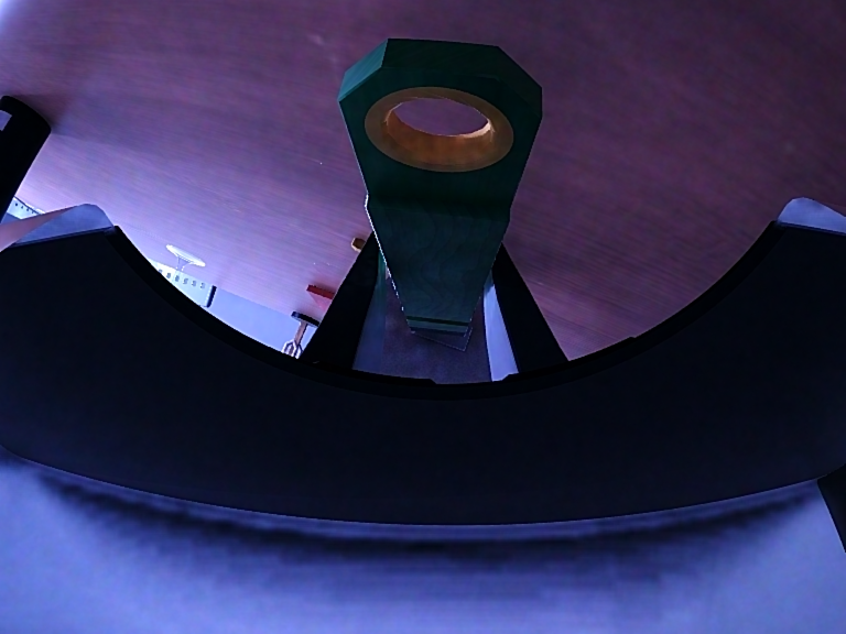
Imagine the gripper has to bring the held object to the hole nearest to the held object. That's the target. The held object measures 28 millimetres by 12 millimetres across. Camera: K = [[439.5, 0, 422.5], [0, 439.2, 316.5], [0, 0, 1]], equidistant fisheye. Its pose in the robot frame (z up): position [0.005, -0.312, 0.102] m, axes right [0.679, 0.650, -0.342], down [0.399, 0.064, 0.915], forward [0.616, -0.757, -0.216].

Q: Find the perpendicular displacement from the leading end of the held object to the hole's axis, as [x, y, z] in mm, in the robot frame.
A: [2.0, 2.0, 3.0]

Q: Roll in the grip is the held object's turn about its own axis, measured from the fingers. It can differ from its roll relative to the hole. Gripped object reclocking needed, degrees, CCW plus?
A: +6.0°

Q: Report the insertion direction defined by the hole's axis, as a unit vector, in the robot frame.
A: [0.71, -0.70, 0.00]

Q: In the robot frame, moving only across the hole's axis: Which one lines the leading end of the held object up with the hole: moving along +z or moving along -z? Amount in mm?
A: 3.0 mm +z

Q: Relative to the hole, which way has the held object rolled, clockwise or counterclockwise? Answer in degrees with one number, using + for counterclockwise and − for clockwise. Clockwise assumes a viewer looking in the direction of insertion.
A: 13.0

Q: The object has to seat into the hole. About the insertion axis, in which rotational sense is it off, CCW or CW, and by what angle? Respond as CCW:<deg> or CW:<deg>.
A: CCW:13.0

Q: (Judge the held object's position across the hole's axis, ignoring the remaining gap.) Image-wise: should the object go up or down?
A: Down

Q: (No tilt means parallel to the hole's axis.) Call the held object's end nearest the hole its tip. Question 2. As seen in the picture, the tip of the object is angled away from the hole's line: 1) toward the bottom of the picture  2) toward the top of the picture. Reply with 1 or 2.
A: 2

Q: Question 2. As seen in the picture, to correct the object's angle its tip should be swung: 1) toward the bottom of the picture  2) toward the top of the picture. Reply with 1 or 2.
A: 1

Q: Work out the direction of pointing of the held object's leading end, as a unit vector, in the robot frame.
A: [0.70, -0.71, -0.05]
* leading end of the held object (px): [438, 322]
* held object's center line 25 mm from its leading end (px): [438, 312]
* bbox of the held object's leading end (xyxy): [410, 308, 466, 336]
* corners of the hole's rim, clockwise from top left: [419, 309], [472, 327], [464, 351], [410, 332]
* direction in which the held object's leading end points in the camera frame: [0.03, 0.19, 0.98]
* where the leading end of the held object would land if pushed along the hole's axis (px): [438, 322]
